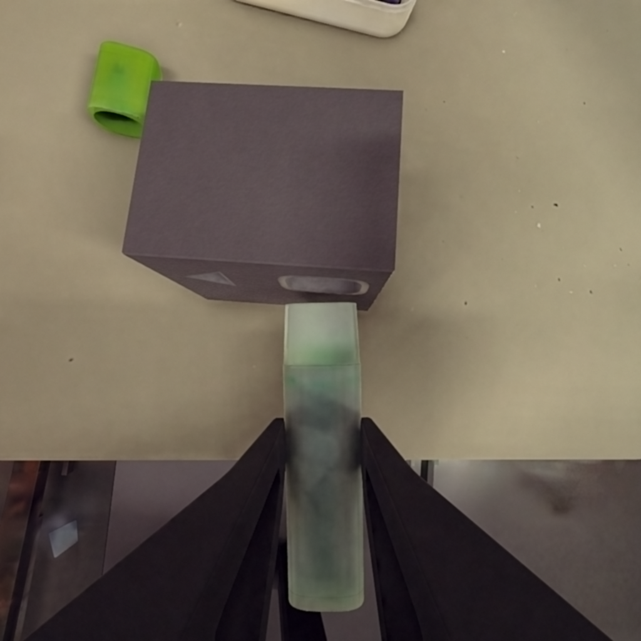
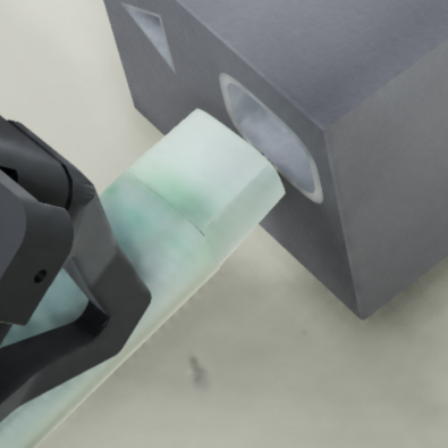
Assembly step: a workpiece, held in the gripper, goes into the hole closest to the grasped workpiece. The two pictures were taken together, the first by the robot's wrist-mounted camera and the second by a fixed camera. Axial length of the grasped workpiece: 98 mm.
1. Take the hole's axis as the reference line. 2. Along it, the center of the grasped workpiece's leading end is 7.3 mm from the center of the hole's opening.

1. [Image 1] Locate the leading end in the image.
(320, 304)
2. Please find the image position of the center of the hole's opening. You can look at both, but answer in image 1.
(323, 285)
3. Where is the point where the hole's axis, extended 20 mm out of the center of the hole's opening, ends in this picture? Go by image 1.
(319, 341)
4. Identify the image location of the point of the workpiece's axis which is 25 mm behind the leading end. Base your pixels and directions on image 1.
(322, 376)
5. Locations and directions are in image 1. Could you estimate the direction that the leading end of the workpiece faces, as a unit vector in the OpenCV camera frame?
[-0.02, -1.00, 0.03]
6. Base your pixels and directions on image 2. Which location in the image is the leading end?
(240, 151)
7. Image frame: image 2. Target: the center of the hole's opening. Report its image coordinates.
(270, 138)
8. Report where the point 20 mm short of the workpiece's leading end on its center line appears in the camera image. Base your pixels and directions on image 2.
(171, 219)
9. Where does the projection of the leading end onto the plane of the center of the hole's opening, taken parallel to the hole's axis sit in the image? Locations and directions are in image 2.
(268, 130)
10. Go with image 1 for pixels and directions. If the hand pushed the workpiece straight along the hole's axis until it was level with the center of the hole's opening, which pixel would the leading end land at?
(322, 284)
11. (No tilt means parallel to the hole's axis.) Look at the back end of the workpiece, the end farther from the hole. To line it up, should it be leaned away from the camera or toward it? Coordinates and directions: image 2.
Toward it
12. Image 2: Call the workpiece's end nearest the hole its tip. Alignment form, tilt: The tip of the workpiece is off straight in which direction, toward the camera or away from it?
The tip is off straight by 2.2° toward the camera.
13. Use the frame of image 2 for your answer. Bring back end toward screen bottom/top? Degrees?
Toward screen top, 8.0°
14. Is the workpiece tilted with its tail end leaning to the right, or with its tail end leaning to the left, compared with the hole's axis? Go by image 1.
right
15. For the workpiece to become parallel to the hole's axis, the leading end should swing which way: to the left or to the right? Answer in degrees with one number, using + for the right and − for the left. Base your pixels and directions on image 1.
5.6
